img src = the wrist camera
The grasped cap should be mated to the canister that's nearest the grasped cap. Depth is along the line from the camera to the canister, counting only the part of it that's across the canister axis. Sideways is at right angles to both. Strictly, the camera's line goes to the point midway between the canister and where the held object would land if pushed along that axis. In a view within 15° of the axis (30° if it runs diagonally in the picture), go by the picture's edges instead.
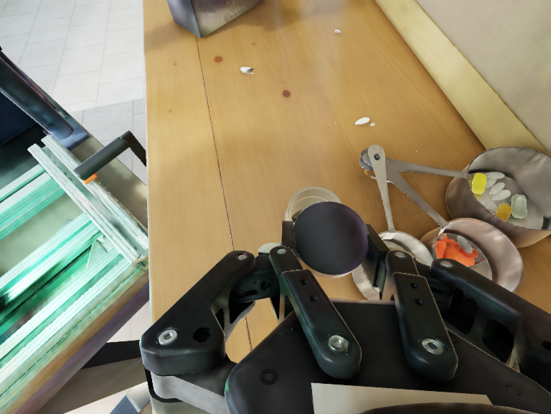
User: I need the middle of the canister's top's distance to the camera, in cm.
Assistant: 17.7 cm

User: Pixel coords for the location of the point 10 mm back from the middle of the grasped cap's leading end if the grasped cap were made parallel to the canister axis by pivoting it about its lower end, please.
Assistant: x=329, y=236

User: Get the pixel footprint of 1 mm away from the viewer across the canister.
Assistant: 1.3

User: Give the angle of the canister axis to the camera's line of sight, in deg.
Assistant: 26 degrees

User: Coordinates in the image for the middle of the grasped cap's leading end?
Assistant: x=327, y=241

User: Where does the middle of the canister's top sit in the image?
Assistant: x=315, y=211

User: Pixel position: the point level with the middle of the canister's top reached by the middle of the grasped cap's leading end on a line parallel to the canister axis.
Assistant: x=325, y=245

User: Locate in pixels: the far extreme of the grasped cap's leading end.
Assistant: x=337, y=210

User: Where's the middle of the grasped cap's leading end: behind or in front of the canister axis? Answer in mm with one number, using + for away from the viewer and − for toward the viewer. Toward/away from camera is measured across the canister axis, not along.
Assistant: -21

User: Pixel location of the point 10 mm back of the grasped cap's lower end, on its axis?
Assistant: x=330, y=236

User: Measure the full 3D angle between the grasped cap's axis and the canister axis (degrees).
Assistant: 2 degrees
